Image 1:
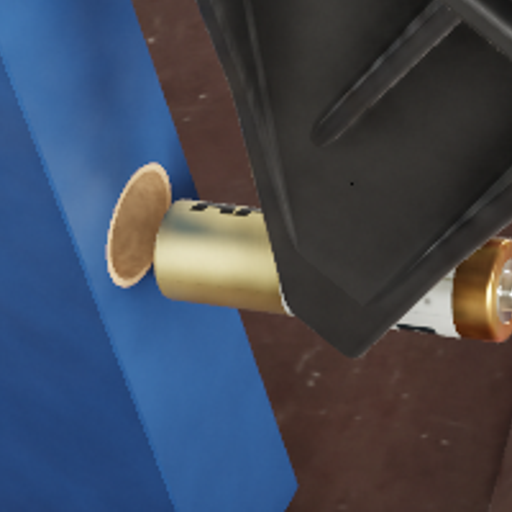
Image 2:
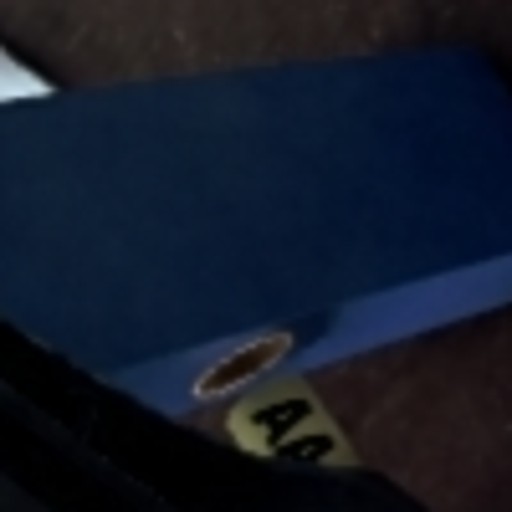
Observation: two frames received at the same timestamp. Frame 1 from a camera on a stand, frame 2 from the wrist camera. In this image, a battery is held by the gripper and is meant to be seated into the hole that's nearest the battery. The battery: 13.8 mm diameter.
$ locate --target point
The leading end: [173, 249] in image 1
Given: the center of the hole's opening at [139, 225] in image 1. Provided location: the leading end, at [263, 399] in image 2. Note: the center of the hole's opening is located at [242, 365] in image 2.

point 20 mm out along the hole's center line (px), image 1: [266, 263]
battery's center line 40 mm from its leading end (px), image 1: [446, 283]
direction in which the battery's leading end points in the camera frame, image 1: [-0.89, -0.09, 0.44]
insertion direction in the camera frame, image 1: [-0.85, -0.24, 0.47]
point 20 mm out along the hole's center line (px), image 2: [307, 476]
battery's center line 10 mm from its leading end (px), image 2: [297, 450]
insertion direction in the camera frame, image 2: [-0.50, -0.84, 0.20]
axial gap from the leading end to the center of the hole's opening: 5.8 mm
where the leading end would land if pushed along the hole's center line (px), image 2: [245, 367]
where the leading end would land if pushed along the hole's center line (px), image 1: [137, 238]

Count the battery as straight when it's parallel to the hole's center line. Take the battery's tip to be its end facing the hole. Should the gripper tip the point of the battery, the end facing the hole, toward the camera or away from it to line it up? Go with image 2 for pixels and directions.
Toward the camera

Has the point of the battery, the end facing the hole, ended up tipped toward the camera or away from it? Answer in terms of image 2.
Away from it

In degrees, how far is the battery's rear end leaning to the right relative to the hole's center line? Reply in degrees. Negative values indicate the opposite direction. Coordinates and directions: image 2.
+3

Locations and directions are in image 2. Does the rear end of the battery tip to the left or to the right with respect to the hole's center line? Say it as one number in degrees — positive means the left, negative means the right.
-3

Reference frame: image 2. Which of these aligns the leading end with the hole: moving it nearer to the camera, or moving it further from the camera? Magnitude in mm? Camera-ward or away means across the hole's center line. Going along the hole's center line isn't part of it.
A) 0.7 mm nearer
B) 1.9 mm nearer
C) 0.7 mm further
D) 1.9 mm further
B

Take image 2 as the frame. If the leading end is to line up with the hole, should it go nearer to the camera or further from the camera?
nearer
